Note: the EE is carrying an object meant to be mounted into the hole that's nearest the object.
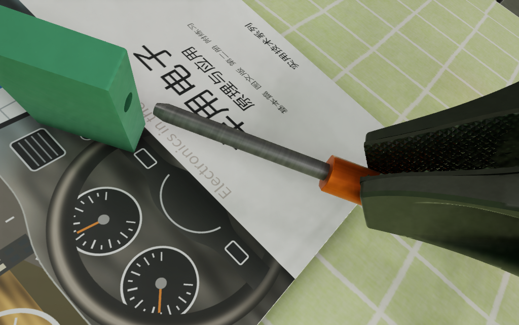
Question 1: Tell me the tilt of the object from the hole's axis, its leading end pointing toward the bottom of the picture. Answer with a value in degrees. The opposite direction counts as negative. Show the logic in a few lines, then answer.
Leading end at [155, 108]
50 mm back along its center line: [298, 162]
If it were straight, that would be at [299, 156]
The difference has a component of 6.0 px toward the bottom of the picture
At about 2.98 px/mm, that's 6.0 / 2.98 = 2.0 mm
Its rear end leans asin(2.0 / 50) = 2° that way, so its leading end points toward the top of the picture
Answer: -2
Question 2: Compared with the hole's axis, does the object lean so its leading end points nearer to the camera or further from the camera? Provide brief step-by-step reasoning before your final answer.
Leading end at [155, 108]
50 mm back along its center line: [298, 162]
If it were straight, that would be at [299, 156]
The difference has a component of 1.8 px nearer to the camera
At about 0.66 px/mm, that's 1.8 / 0.66 = 2.7 mm
Its rear end leans asin(2.7 / 50) = 3° that way, so its leading end points further from the camera
Answer: further
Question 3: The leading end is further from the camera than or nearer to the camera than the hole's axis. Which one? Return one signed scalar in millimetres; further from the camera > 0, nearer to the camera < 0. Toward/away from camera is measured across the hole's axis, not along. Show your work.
Leading end at [155, 108], hole at [128, 102]
Gap along the axis ≈ 9.1 mm
Pushed straight in, it lands at [127, 99]
Its miss has a component of 1.3 px nearer to the camera
Scale that way ≈ 0.86 px/mm
Offset = 1.3 / 0.86 = 1.5 mm
Answer: -1.5
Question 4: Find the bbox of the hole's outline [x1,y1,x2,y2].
[124, 92, 132, 112]
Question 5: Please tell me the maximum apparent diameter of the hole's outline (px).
21 px
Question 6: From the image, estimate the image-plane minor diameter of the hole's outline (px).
6 px
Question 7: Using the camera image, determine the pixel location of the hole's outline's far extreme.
[130, 103]
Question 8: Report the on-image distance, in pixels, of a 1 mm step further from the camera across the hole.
0.8
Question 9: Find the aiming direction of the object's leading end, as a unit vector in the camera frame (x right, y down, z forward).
[-0.94, -0.35, -0.07]
